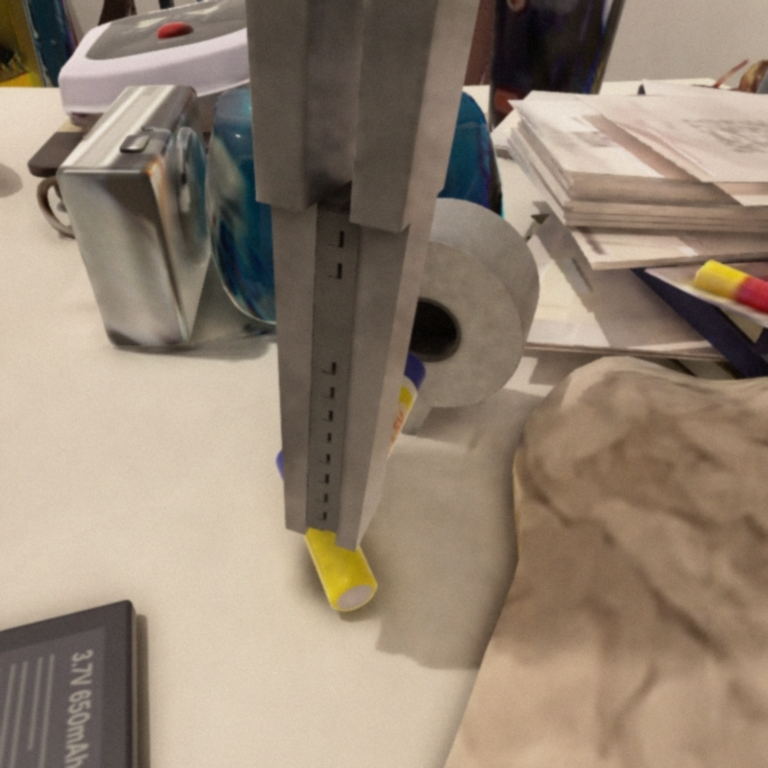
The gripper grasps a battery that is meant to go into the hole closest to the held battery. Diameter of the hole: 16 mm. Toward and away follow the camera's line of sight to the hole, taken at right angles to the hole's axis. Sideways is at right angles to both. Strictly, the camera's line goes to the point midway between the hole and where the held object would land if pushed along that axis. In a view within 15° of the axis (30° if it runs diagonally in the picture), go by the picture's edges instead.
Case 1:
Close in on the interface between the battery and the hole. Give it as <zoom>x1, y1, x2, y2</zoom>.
<zoom>340, 270, 480, 410</zoom>
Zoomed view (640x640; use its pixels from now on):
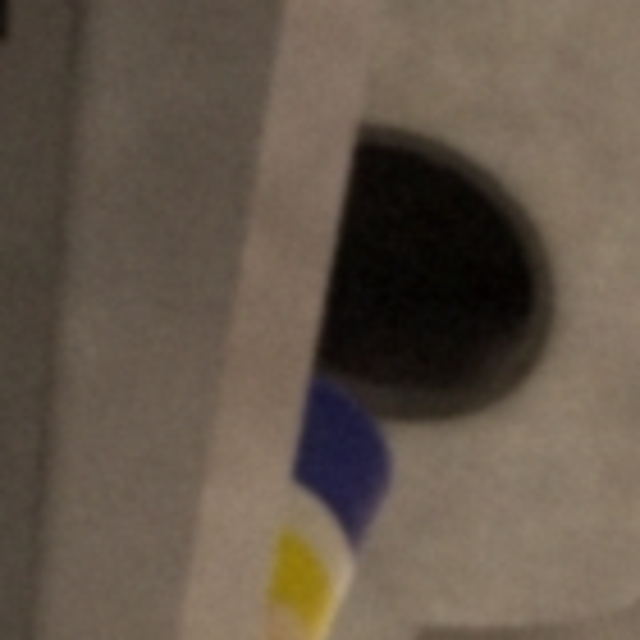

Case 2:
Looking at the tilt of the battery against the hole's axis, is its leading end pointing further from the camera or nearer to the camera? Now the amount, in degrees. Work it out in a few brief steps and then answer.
If it were straight, the battery would be seen about 40° from end-on
It's seen about 45° from end-on
Its back end leans 45 - 40 = 5° further from the camera, so its leading end points nearer to the camera
Answer: 5° nearer

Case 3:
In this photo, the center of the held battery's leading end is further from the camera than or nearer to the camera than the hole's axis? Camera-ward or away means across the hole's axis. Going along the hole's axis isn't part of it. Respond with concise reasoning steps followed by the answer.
Leading end at x=308, y=422, hole at x=384, y=278
Gap along the axis ≈ 10.9 mm
Pushed straight in, it lands at x=372, y=306
Its miss has a component of 29.9 px further from the camera
Scale that way ≈ 15.28 px/mm
Offset = 29.9 / 15.28 = 2.0 mm
Answer: Further

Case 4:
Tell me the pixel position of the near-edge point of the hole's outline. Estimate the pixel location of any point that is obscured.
x=445, y=165

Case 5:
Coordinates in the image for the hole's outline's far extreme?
x=326, y=383

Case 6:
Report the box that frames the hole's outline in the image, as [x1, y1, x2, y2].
[239, 143, 532, 405]

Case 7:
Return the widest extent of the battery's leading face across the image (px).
184

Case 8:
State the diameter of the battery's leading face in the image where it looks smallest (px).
129

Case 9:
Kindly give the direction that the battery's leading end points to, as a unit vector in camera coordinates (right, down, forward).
[0.35, -0.66, 0.67]

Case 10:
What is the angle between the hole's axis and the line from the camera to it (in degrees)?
37

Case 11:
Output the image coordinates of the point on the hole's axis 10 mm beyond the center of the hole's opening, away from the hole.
x=326, y=384
